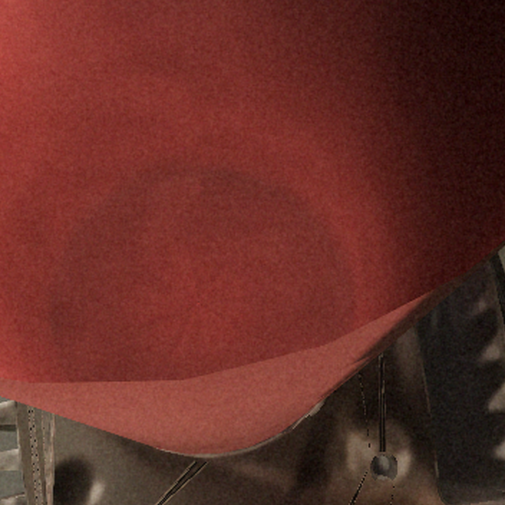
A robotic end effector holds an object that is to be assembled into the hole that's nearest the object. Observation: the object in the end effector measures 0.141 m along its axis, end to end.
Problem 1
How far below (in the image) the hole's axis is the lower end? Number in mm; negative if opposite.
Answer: 0.1

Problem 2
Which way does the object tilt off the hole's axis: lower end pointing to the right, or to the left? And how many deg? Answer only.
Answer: 1.5° left

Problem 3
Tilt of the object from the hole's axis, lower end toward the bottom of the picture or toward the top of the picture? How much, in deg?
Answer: 3.8° down
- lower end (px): (198, 302)
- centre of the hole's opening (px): (203, 311)
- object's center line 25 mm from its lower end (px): (183, 236)

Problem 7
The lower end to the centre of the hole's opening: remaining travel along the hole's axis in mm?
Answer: Unclear when looking along the axis: about 1 to 12 mm. A side view would help.
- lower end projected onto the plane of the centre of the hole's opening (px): (201, 312)
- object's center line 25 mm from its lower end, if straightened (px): (178, 250)
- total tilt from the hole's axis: 4.1°
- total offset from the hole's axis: 0.3 mm
